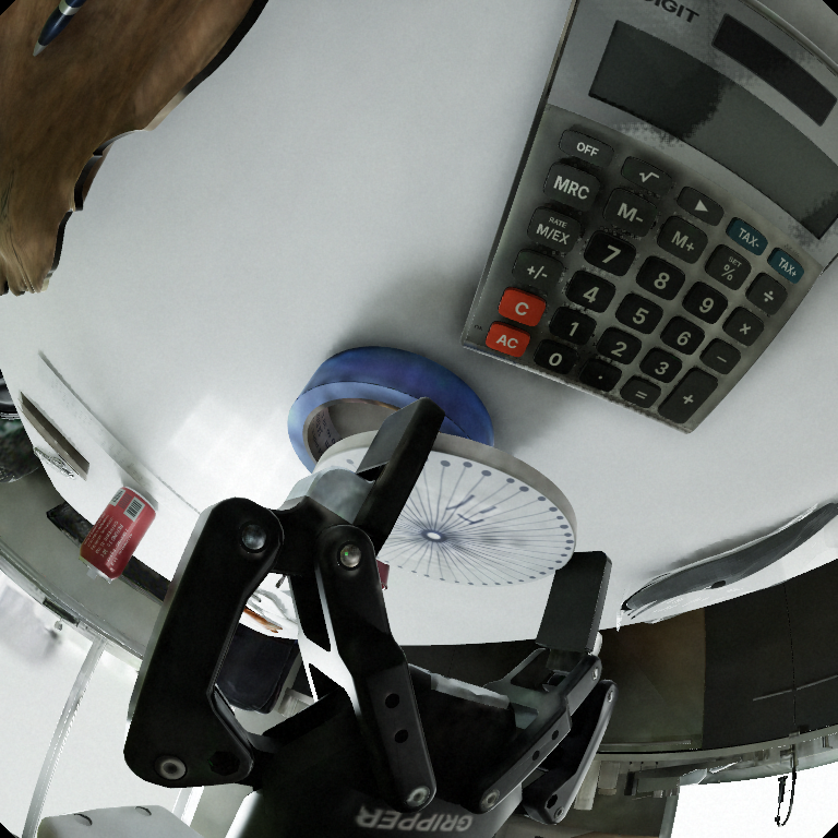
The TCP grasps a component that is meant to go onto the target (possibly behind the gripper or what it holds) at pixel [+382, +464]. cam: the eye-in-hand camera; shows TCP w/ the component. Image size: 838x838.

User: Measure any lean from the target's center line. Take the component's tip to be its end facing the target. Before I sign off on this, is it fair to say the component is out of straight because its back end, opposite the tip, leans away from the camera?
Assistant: Yes
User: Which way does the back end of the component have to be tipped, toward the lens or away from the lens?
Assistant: Toward the lens
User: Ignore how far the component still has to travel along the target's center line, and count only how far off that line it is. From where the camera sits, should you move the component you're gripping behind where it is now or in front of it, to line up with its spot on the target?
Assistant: Behind
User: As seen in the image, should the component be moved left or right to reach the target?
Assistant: Left
